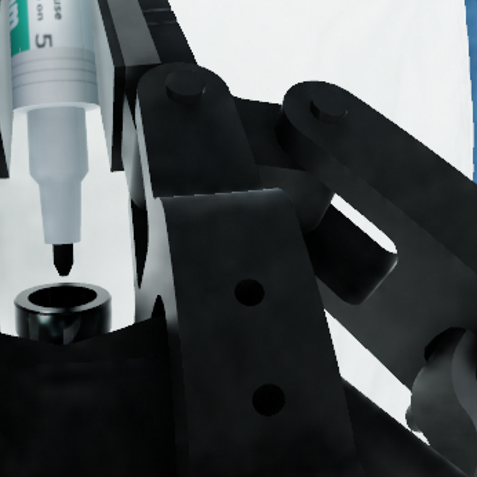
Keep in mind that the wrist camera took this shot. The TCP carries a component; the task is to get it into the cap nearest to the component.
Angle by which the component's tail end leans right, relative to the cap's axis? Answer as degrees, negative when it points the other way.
-0.2
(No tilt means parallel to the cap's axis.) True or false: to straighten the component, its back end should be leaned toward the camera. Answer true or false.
true
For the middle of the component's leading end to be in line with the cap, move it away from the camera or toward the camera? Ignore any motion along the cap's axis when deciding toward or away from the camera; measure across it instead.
Toward
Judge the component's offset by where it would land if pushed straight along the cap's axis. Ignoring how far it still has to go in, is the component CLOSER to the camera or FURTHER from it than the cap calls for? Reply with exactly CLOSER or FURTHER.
FURTHER
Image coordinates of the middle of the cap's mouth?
(62, 296)
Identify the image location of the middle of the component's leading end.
(64, 276)
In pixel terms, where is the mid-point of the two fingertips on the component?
(50, 21)
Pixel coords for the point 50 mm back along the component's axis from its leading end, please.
(50, 17)
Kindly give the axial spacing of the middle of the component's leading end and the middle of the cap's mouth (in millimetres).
0.6 mm
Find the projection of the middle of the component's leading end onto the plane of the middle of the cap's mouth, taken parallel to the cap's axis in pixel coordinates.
(64, 279)
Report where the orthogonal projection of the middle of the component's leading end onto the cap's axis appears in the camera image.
(62, 292)
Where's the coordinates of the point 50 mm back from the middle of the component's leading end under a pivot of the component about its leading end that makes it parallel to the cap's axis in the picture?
(50, 9)
